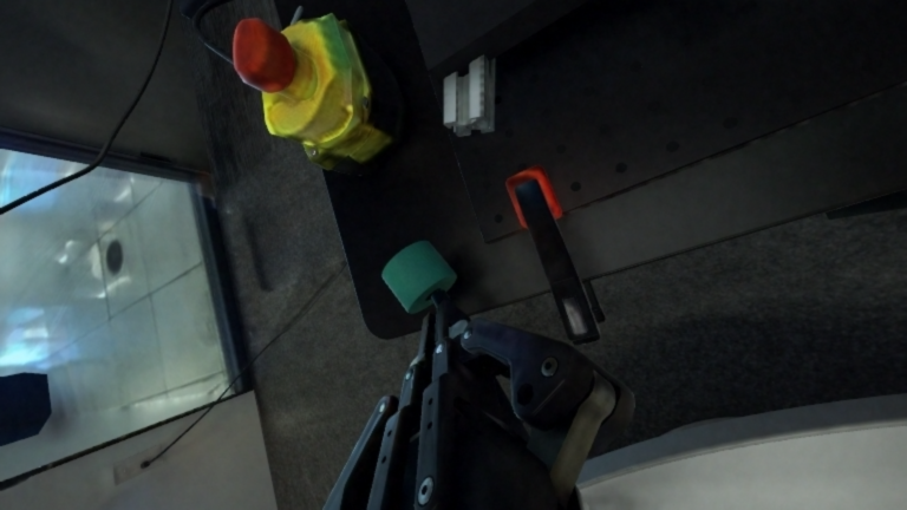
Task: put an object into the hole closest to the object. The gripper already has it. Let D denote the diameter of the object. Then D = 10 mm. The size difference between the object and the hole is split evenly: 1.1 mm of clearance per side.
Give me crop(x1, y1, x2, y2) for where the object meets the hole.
crop(370, 240, 490, 360)
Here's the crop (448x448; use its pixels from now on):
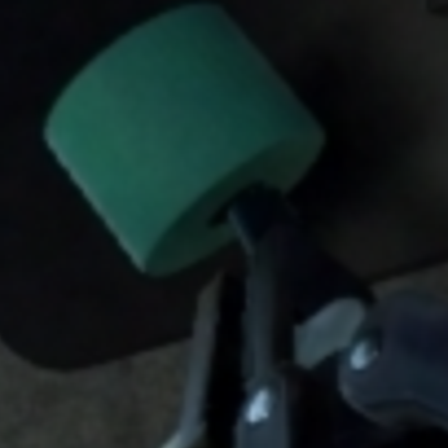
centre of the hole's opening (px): [237, 203]
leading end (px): [255, 204]
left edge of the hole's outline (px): [208, 227]
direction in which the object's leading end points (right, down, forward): [-0.46, -0.71, 0.54]
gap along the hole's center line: 1.9 mm
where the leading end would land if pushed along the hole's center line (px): [248, 195]
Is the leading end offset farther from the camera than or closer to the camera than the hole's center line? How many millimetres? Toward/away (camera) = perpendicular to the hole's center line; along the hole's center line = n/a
Hard to tell from this view: probably between 8.0 mm closer and 5.0 mm farther. A closer look or another angle would help.
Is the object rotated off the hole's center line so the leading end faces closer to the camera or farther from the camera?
farther
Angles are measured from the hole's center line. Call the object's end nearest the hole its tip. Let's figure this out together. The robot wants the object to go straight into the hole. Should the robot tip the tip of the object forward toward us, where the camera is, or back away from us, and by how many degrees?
Forward toward us, 14 degrees.
